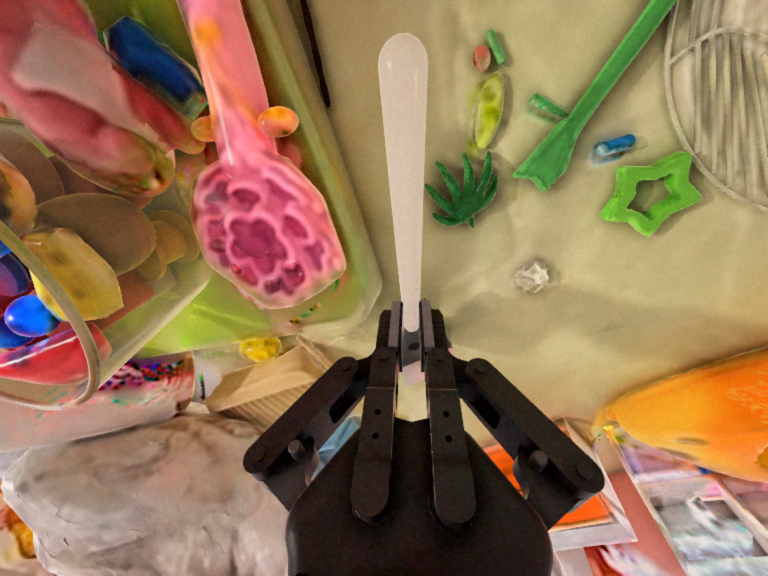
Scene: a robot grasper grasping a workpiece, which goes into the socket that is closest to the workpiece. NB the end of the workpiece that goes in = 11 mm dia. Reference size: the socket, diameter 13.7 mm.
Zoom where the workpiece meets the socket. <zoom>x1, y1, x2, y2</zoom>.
<zoom>360, 260, 460, 360</zoom>
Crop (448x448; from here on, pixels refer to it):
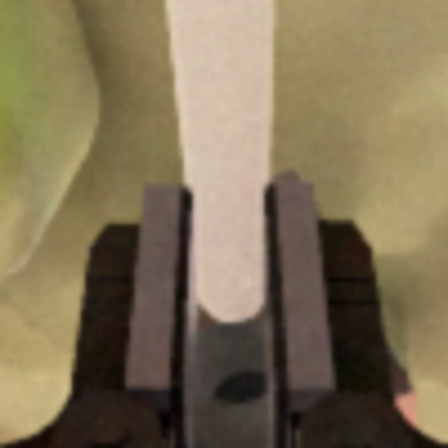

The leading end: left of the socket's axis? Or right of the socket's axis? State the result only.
Right

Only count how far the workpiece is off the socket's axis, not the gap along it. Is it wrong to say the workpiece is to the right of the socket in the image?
No

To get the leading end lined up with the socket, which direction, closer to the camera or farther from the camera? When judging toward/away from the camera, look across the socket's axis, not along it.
Closer

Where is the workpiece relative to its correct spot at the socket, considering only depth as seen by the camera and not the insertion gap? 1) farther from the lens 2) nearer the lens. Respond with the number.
1

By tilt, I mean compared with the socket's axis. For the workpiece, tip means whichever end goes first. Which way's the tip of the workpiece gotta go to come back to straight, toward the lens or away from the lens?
Away

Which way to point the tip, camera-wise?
Away from the camera.

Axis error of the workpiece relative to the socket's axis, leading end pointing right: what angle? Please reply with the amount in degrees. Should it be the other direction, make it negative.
-8.7

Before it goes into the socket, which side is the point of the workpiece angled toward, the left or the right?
It's angled toward the left.
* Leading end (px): (233, 313)
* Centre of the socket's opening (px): (237, 359)
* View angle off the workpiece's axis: 47.5 degrees
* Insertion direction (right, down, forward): [0.19, 0.57, 0.80]
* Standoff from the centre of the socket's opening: 6.5 mm
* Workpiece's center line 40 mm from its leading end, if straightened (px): (197, 163)
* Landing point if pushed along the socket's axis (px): (238, 332)
